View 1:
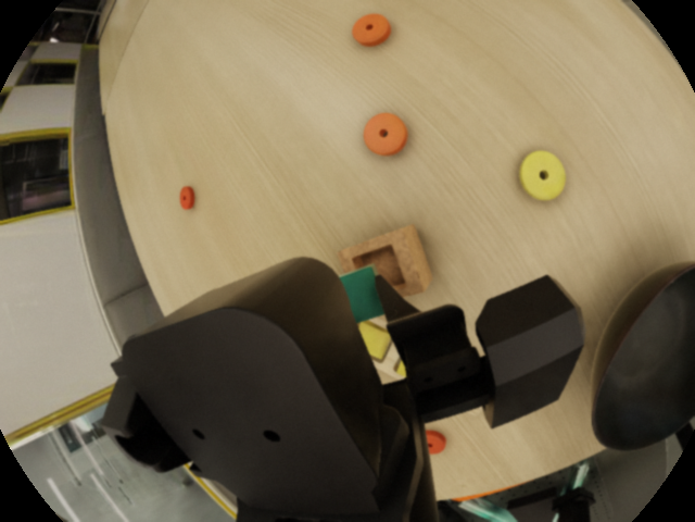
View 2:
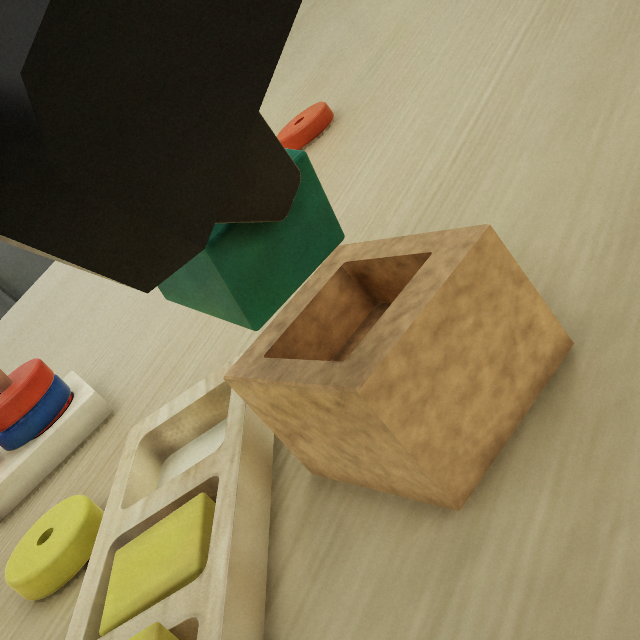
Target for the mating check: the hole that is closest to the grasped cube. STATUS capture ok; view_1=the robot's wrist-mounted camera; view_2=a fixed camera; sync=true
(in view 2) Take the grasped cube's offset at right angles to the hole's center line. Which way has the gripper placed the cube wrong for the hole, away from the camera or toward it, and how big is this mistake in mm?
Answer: Away from the camera, 6 mm.
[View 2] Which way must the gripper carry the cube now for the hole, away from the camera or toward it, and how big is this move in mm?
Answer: Toward the camera, 6 mm.
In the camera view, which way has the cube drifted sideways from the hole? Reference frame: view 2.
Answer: To the left
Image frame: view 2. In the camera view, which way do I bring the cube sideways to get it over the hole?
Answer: To the right
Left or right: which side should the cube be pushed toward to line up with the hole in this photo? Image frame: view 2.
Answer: right
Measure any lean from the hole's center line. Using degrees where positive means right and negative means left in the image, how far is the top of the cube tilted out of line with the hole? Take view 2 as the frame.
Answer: 10°
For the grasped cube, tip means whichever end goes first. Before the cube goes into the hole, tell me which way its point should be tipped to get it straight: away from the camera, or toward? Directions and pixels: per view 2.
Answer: Toward
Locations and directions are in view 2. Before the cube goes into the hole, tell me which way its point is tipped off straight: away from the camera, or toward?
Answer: Away
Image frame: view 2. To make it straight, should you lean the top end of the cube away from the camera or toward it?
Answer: away
